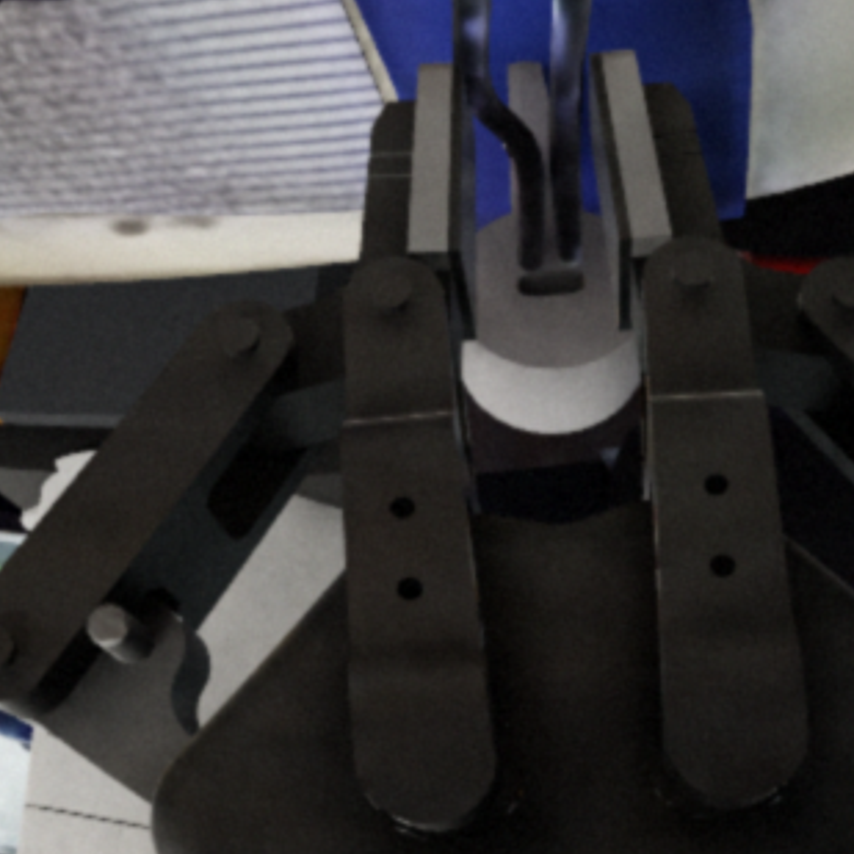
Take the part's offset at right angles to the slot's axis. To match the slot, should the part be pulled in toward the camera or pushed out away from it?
Pulled in
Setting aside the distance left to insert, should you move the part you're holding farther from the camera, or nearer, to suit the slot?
Nearer
